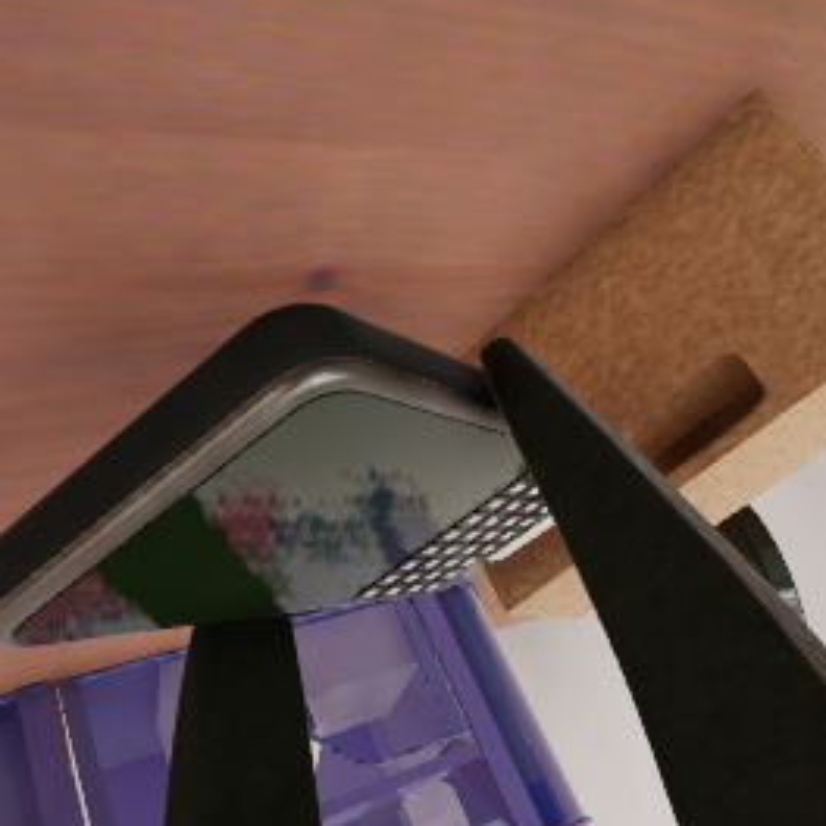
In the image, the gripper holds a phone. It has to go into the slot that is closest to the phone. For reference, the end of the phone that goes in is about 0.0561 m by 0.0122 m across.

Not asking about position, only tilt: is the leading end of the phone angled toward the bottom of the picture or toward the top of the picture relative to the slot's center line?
up
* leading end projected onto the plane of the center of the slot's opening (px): (549, 516)
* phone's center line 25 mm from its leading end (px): (471, 508)
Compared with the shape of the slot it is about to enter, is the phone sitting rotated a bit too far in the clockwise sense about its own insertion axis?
Yes
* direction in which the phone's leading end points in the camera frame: [0.49, 0.02, 0.87]
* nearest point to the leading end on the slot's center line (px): (623, 449)
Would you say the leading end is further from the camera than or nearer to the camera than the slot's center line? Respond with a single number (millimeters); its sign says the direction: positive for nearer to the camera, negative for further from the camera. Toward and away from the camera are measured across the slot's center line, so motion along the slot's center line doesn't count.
-16.2
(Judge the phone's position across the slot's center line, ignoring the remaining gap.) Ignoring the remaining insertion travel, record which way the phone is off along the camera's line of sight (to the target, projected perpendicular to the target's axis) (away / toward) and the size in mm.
Away, 16.2 mm
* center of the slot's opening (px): (640, 457)
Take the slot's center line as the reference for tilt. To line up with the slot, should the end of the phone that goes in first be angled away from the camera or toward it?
toward
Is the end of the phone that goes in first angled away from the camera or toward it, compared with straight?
away
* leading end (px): (530, 511)
